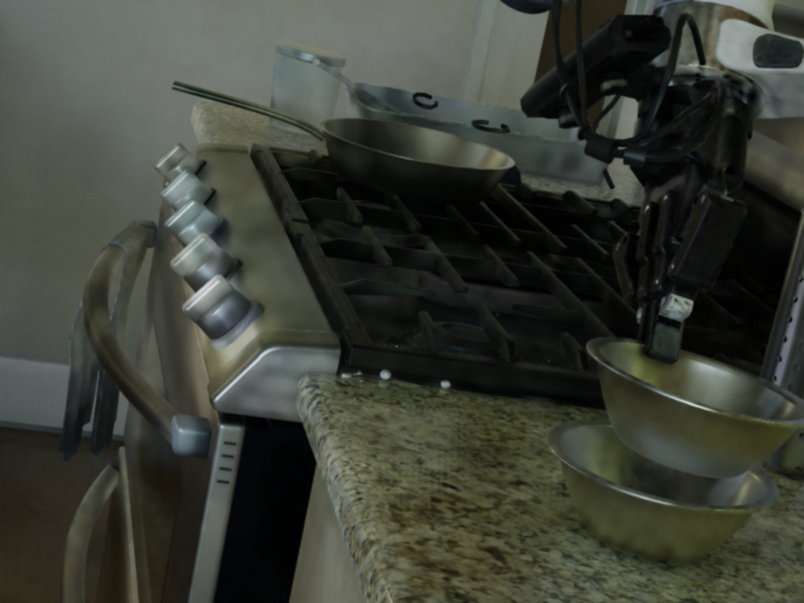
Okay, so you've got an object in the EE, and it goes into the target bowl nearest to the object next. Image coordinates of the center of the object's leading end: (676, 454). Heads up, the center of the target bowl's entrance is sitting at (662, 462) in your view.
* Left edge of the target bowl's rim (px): (559, 435)
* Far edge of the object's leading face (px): (680, 440)
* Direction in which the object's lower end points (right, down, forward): [-0.27, 0.94, 0.21]
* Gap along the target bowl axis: 8 mm
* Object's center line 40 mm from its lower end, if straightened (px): (692, 391)
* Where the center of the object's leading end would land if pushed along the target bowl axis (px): (673, 468)
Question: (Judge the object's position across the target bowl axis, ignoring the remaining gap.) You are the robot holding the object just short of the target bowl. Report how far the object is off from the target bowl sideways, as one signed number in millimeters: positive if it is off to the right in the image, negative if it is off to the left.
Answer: +7 mm
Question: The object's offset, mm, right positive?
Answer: 7 mm
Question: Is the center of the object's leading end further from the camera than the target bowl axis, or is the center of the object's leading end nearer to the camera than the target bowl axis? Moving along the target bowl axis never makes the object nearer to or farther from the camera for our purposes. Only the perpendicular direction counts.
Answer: Nearer
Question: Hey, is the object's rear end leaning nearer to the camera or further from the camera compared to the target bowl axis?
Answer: Further
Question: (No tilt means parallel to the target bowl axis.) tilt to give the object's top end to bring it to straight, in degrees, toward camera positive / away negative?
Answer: +2.9°
